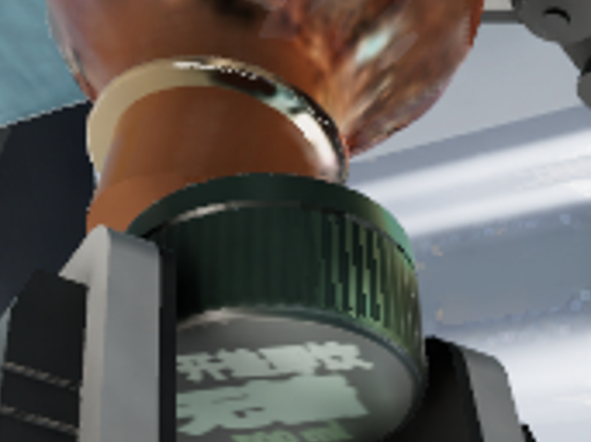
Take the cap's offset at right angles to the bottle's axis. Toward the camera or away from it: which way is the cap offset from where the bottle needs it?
Toward
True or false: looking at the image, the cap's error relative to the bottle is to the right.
True
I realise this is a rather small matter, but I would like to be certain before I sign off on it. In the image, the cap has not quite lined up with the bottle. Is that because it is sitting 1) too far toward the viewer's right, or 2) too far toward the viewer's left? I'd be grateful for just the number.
1
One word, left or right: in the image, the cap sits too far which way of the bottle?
right
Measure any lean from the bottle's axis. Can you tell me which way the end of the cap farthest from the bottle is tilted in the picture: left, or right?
Right
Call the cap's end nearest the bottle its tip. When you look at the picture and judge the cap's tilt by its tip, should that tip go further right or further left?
The tip should go further right.
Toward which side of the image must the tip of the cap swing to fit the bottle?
Right
